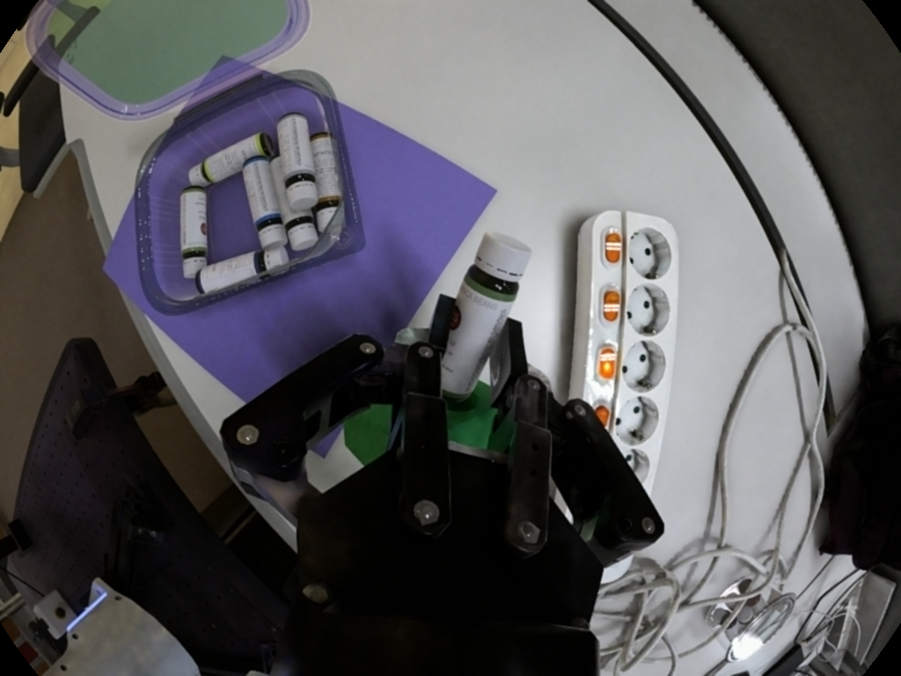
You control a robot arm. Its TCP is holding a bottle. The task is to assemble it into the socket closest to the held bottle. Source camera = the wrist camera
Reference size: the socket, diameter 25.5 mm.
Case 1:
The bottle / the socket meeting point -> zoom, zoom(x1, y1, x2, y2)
zoom(350, 230, 630, 510)
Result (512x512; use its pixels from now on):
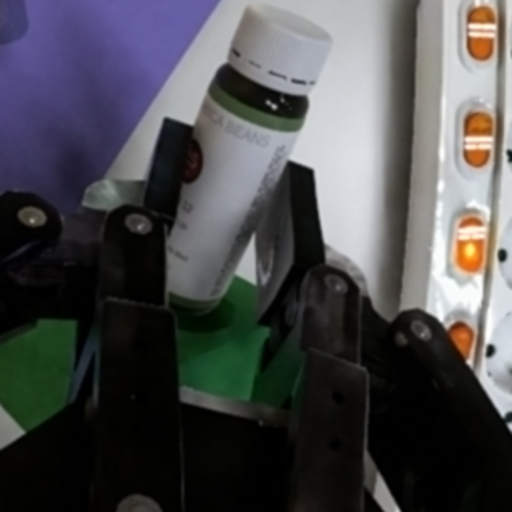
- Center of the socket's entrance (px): x=194, y=309
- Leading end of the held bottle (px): x=178, y=289
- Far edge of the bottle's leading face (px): x=182, y=266
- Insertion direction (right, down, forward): [-0.08, 0.94, 0.35]
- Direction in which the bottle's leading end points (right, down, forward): [-0.32, 0.82, 0.48]
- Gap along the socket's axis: 11.6 mm
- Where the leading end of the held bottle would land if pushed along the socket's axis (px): x=175, y=325
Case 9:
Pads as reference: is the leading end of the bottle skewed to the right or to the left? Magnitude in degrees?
0 degrees
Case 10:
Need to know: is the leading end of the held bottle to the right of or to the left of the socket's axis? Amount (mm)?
Left, 5.1 mm
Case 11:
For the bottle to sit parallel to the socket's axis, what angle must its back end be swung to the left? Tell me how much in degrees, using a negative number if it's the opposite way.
15
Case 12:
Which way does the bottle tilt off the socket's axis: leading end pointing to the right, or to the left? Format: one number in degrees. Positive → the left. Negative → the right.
15
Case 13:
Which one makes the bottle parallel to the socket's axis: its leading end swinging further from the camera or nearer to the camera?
Nearer
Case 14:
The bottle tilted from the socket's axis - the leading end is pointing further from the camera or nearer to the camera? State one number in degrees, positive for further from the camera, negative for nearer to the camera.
9
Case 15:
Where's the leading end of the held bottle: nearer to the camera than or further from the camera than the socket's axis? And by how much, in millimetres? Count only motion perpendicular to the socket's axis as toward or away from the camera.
Nearer, 9.8 mm
